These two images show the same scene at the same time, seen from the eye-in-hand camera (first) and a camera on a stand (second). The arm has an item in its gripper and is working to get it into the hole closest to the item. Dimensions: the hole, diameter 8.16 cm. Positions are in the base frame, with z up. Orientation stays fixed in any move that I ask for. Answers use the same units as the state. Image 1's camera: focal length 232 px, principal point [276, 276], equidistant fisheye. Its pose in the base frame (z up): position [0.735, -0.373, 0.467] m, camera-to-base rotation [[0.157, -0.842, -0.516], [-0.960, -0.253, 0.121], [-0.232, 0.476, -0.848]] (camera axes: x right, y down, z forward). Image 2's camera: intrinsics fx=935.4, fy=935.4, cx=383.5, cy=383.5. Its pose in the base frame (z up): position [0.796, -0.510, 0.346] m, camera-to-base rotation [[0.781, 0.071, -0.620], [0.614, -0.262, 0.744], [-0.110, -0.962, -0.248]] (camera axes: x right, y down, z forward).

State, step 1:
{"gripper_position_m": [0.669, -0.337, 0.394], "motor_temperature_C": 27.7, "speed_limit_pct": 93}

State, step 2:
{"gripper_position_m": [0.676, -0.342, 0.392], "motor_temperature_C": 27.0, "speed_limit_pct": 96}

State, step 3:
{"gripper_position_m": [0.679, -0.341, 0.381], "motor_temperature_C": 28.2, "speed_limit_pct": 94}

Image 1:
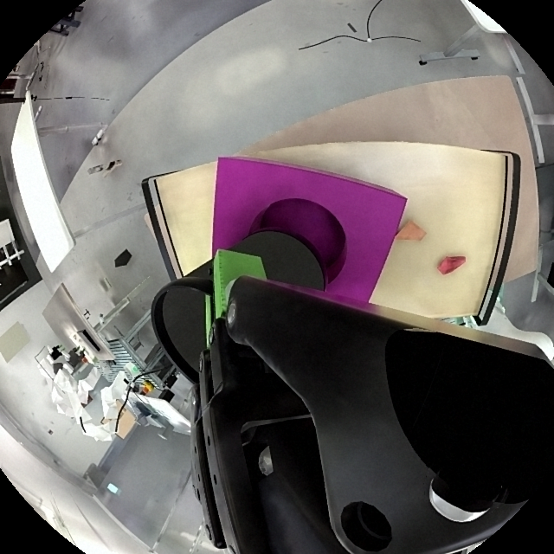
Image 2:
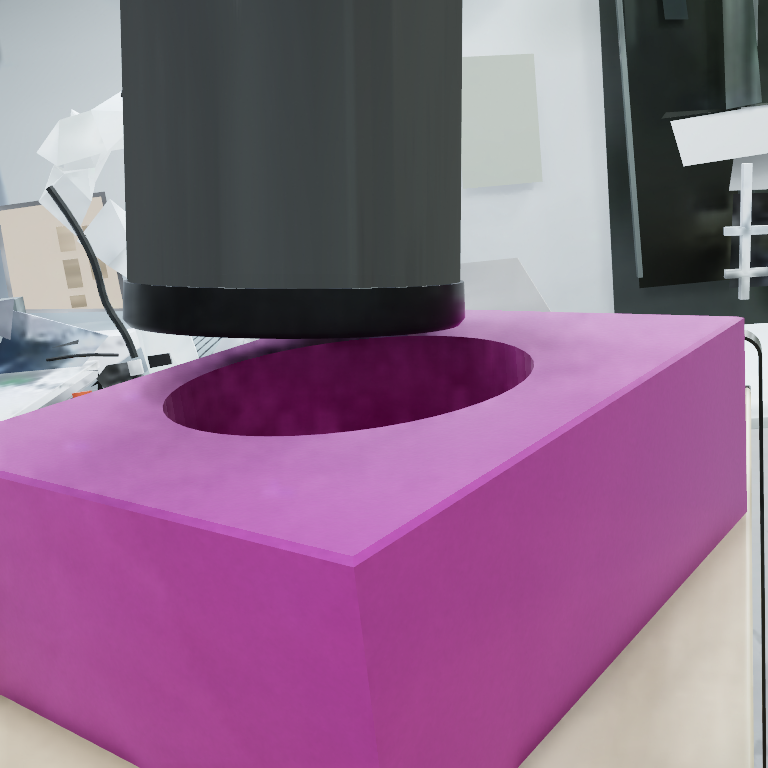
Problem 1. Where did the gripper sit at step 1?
[0.669, -0.337, 0.394]
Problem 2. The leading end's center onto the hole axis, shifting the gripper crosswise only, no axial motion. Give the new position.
[0.701, -0.349, 0.381]
